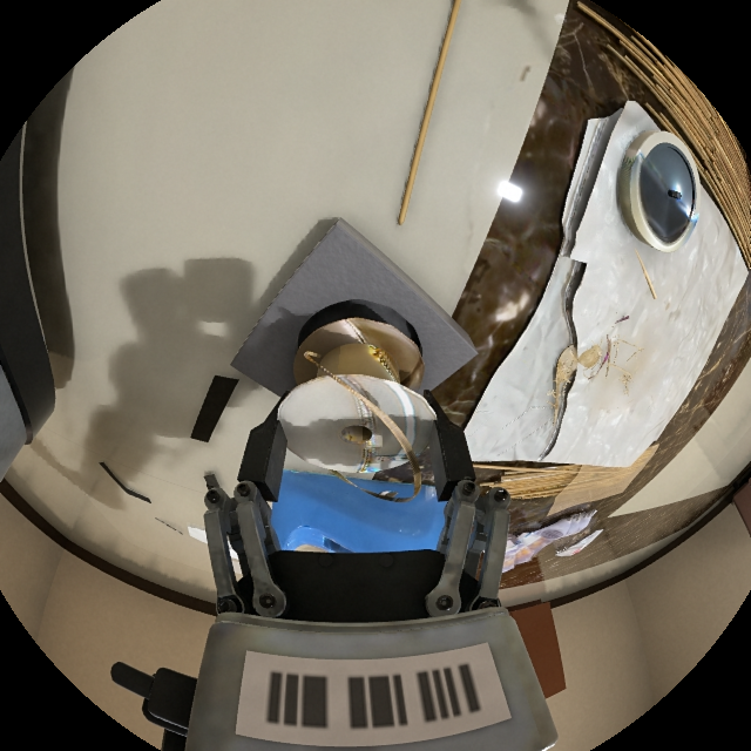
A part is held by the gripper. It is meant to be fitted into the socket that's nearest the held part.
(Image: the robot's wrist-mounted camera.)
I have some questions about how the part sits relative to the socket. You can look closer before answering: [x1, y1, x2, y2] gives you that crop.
[180, 270, 460, 550]
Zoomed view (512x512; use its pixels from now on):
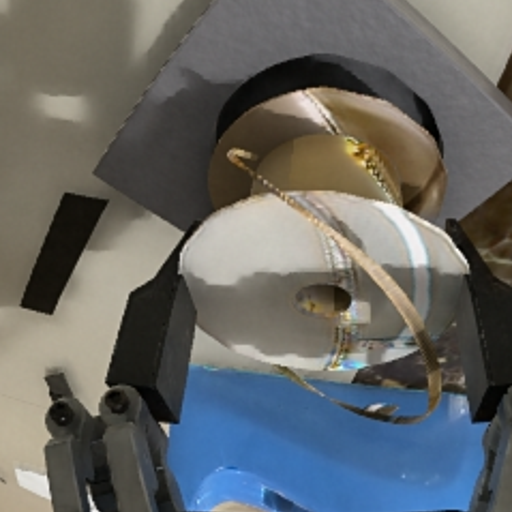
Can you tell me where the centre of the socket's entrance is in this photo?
(326, 163)
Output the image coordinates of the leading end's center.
(327, 190)
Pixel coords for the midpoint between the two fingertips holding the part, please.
(325, 215)
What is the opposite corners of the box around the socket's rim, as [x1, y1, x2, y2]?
[209, 55, 444, 248]
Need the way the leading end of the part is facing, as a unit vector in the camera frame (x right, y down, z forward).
[-0.02, -0.68, 0.74]
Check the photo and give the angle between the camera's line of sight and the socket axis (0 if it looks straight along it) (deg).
34 degrees
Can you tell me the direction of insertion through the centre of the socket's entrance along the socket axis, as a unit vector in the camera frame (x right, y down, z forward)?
[-0.02, -0.61, 0.79]
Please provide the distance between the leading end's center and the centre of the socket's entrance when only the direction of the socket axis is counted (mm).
14.7 mm
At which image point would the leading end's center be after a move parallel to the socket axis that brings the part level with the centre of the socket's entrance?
(328, 164)
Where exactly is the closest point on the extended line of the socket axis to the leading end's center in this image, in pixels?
(325, 189)
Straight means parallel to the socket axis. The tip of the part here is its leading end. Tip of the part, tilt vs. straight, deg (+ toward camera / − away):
5°
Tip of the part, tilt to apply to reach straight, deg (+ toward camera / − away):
-5°
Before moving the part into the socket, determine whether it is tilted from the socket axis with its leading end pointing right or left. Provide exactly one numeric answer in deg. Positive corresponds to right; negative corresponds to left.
-1
